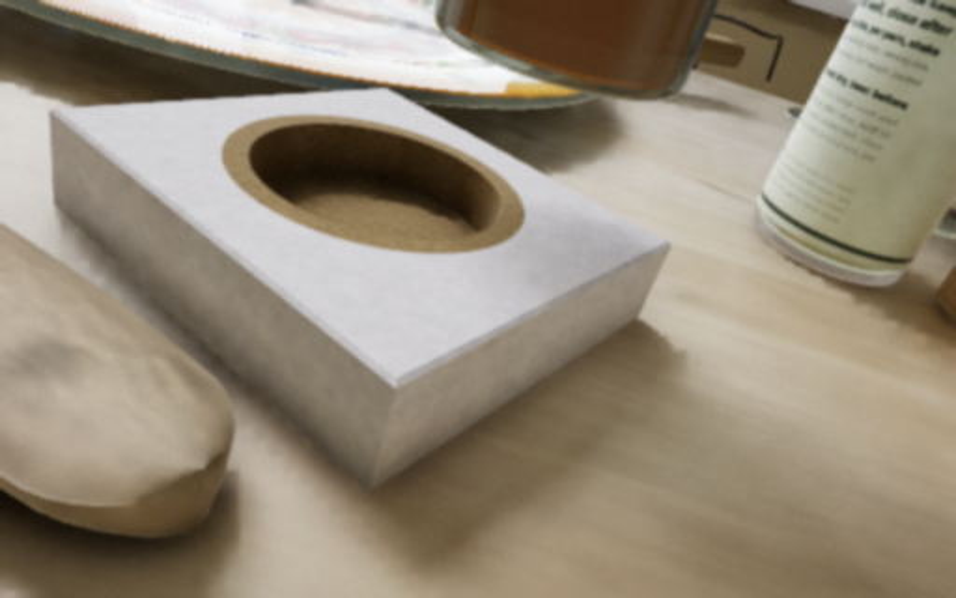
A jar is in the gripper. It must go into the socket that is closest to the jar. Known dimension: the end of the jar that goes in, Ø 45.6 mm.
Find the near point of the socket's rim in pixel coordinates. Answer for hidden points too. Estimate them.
[353, 228]
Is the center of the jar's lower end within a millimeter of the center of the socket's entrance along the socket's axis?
No
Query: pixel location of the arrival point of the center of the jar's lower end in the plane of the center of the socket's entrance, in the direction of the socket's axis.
[512, 197]
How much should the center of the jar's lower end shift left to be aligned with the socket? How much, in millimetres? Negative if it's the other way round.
+25.3
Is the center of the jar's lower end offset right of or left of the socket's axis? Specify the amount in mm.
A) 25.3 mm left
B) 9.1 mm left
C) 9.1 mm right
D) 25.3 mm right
D
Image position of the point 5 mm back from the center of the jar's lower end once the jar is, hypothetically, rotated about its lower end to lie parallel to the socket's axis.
[565, 31]
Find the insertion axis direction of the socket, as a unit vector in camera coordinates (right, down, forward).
[-0.26, 0.82, 0.51]
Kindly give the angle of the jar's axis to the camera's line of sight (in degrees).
79.6°
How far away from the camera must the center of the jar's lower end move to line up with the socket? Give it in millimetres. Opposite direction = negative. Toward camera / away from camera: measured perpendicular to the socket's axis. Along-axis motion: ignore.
-7.0
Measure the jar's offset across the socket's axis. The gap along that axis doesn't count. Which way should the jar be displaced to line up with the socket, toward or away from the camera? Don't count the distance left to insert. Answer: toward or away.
toward
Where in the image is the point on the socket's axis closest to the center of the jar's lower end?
[412, 25]
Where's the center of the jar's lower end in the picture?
[556, 59]
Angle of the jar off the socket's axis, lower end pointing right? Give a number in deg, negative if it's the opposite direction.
+1.2
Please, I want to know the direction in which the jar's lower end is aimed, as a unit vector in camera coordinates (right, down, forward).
[-0.24, 0.83, 0.50]
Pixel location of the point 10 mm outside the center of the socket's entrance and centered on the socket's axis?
[391, 123]
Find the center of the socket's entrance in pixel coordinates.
[380, 174]
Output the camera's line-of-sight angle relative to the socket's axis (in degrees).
67.1°
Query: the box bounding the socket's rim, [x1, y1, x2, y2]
[248, 123, 501, 238]
